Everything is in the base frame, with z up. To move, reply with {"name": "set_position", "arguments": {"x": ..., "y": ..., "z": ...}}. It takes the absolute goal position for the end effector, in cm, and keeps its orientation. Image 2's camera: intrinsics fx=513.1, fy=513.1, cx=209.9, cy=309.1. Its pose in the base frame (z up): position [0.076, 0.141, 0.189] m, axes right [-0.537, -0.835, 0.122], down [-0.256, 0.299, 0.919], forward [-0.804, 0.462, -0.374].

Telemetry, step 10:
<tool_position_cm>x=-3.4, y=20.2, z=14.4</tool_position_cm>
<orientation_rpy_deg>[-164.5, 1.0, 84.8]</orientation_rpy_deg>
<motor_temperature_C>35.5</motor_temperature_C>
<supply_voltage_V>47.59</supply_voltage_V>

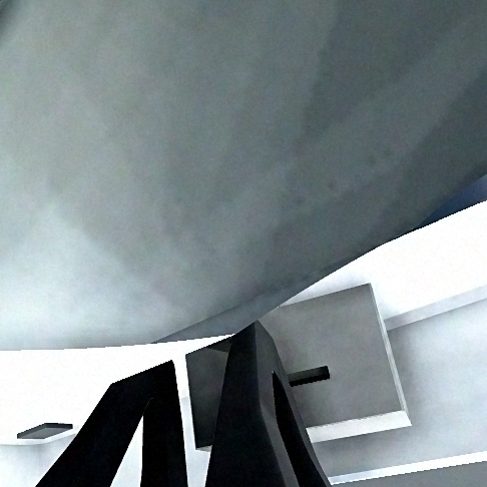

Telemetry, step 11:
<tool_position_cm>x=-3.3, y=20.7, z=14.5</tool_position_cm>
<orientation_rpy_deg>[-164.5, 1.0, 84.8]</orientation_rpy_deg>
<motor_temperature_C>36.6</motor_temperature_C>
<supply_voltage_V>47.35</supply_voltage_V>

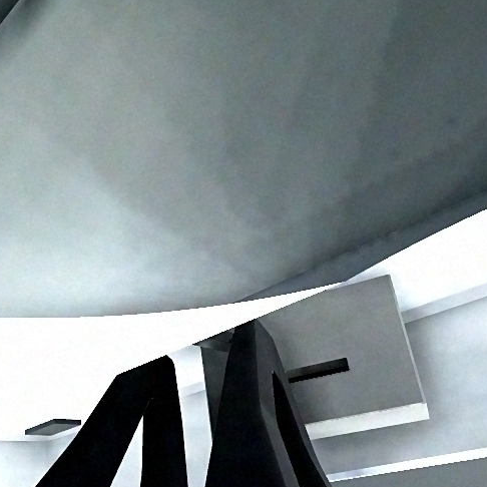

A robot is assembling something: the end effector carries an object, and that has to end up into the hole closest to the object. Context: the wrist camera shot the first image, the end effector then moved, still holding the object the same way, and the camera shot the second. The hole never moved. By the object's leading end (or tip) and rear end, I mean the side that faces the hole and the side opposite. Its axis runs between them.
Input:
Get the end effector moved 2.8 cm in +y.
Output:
{"name": "set_position", "arguments": {"x": -3.3, "y": 23.5, "z": 14.5}}
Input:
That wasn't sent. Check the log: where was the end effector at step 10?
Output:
x=-3.4, y=20.2, z=14.4
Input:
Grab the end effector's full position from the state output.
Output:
x=-3.3, y=20.7, z=14.5
